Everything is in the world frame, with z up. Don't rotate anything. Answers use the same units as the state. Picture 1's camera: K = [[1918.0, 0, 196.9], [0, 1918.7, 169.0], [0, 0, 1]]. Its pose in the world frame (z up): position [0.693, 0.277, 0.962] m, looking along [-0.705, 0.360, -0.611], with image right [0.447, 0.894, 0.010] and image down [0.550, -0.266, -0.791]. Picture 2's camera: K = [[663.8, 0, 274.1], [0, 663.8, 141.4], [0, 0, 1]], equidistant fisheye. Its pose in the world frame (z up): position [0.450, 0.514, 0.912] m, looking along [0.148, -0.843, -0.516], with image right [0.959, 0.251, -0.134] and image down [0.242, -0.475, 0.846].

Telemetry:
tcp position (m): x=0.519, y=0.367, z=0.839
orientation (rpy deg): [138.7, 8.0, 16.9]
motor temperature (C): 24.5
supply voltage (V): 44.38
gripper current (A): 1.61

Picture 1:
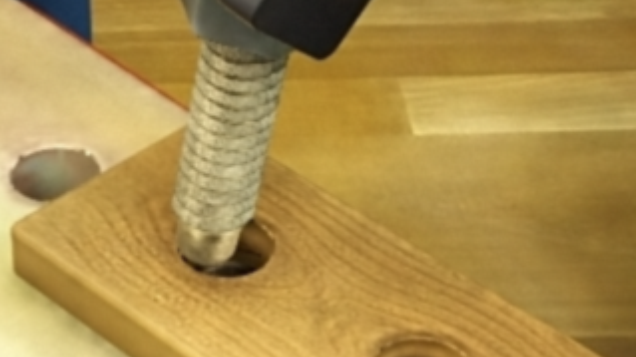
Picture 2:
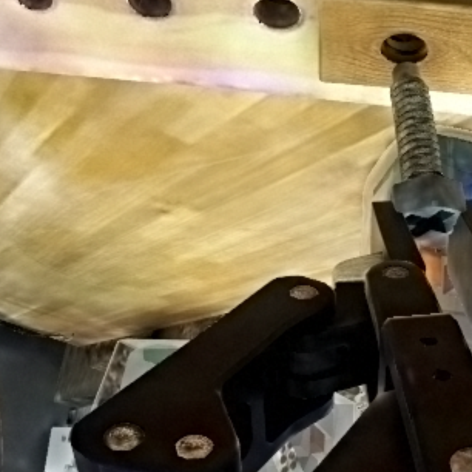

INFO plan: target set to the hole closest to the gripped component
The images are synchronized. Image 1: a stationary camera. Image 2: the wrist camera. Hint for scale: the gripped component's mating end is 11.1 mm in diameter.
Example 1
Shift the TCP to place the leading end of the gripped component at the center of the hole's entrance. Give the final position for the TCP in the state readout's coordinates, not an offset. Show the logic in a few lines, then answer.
Now at x=0.519, y=0.367, z=0.839
Move by x=-0.003, y=0.005, z=-0.003
x: 0.519 - 0.003 = 0.516
y: 0.367 + 0.005 = 0.372
z: 0.839 - 0.003 = 0.836
Answer: x=0.516, y=0.372, z=0.836
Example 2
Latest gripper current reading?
1.61 A
